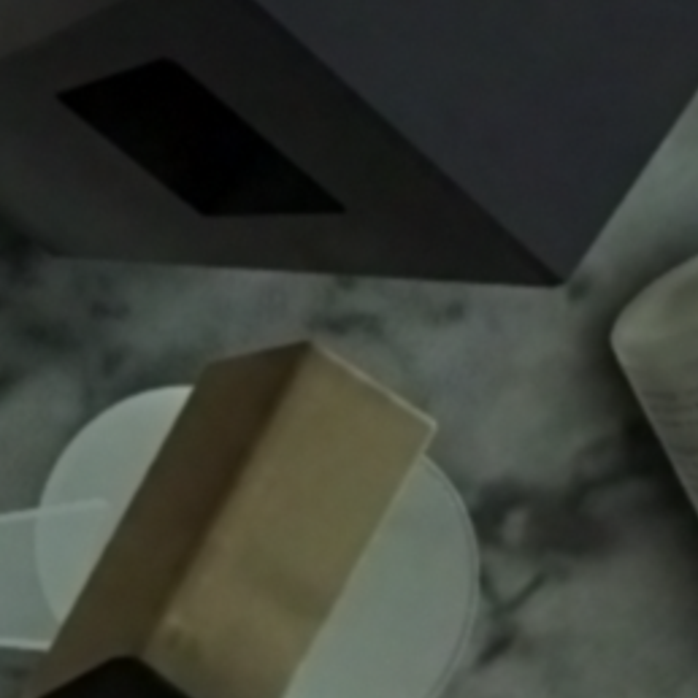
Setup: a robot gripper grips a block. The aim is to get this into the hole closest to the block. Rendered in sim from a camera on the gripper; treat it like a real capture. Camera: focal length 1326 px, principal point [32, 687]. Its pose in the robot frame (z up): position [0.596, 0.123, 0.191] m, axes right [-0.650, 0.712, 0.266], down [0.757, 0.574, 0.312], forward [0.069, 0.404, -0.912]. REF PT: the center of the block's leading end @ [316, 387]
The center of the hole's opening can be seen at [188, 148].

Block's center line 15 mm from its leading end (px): [235, 532]
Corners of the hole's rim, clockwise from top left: [52, 95], [169, 55], [351, 212], [202, 216]
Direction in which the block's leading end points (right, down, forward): [0.48, -0.87, -0.04]
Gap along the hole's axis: 7.2 mm
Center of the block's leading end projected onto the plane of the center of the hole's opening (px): [361, 319]
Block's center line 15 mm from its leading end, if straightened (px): [224, 526]
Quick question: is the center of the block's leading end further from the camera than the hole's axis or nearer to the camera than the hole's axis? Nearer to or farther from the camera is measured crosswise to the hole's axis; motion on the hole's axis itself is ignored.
Further
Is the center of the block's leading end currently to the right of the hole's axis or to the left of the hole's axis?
Right
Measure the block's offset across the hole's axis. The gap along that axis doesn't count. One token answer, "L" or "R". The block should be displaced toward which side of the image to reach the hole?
L
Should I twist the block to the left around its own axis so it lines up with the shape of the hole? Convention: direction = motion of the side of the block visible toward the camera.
No
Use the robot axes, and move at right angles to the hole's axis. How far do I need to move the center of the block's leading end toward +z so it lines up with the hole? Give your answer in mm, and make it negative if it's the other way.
6.9
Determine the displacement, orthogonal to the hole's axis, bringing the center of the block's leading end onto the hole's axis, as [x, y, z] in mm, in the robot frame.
[3.4, -24.1, 6.9]
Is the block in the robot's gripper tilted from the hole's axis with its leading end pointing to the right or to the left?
Left
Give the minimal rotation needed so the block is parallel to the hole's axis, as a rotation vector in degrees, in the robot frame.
[-1, 6, -2]
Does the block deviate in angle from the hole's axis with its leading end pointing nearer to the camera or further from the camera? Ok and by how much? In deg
5.0° further
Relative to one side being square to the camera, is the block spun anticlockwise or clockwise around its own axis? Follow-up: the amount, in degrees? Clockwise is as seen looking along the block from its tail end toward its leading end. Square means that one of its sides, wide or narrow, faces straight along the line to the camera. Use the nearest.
19.6° clockwise
